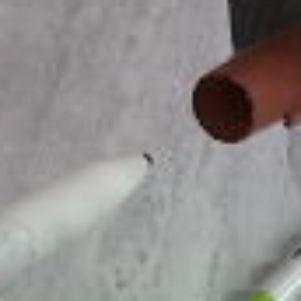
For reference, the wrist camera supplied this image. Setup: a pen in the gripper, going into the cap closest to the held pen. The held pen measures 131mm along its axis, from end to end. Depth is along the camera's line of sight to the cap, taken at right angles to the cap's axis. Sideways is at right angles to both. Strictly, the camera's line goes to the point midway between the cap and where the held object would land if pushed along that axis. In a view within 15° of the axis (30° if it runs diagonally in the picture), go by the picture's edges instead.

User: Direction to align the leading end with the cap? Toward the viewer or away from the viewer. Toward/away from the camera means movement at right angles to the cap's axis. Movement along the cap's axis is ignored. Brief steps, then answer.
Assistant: Leading end at [149, 158], cap at [222, 108]
Gap along the axis ≈ 7.4 mm
Pushed straight in, it lands at [181, 140]
Its miss has a component of 52.1 px away from the viewer
Scale that way ≈ 5.33 px/mm
Offset = 52.1 / 5.33 = 9.8 mm
Answer: toward
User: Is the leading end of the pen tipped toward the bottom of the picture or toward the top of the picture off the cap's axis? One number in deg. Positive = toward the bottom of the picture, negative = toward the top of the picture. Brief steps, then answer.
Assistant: Leading end at [149, 158]
20 mm back along its center line: [55, 214]
If it were straight, that would be at [55, 213]
The difference has a component of 1.3 px toward the bottom of the picture
At about 7.73 px/mm, that's 1.3 / 7.73 = 0.2 mm
Its back end leans asin(0.2 / 20) = 1° that way, so its leading end points toward the top of the picture
Answer: -1
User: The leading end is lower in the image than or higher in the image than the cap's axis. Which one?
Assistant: lower
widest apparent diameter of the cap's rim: 68 px
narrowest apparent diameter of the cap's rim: 52 px
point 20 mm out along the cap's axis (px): [133, 159]
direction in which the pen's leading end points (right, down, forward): [0.66, -0.39, 0.64]
